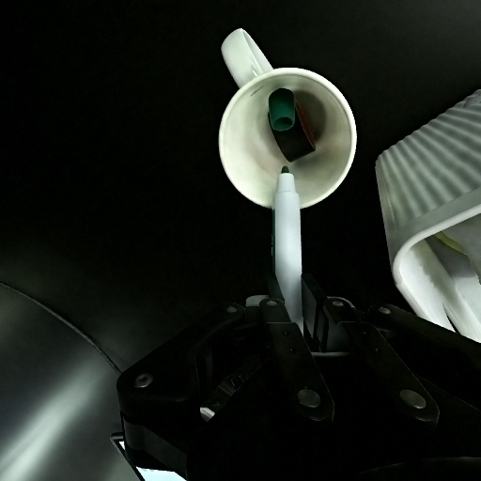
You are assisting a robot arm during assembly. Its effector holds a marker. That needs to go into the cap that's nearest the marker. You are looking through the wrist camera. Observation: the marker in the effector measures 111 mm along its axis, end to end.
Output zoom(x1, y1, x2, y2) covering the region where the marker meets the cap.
zoom(210, 90, 360, 240)
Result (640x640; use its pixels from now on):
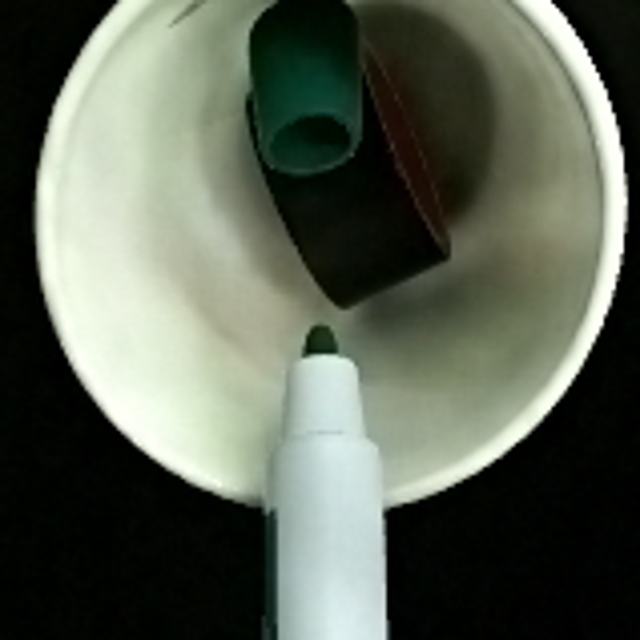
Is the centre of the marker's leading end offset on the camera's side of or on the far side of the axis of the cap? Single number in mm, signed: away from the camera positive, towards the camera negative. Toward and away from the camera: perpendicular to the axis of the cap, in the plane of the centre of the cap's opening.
-0.8
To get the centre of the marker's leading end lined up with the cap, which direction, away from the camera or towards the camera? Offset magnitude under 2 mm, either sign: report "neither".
neither
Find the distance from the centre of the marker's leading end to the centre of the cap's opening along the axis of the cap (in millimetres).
35.1 mm
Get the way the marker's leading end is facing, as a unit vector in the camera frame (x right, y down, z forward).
[0.02, -0.98, 0.22]
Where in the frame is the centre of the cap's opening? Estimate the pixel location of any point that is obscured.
(310, 145)
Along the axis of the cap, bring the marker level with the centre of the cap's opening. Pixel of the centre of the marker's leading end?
(314, 141)
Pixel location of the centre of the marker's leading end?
(320, 328)
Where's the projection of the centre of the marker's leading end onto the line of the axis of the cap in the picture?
(316, 331)
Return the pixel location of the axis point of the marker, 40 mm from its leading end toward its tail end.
(324, 572)
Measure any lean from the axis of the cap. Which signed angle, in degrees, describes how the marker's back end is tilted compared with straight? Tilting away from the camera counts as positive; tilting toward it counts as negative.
+4°
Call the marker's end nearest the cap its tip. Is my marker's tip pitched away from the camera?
No.
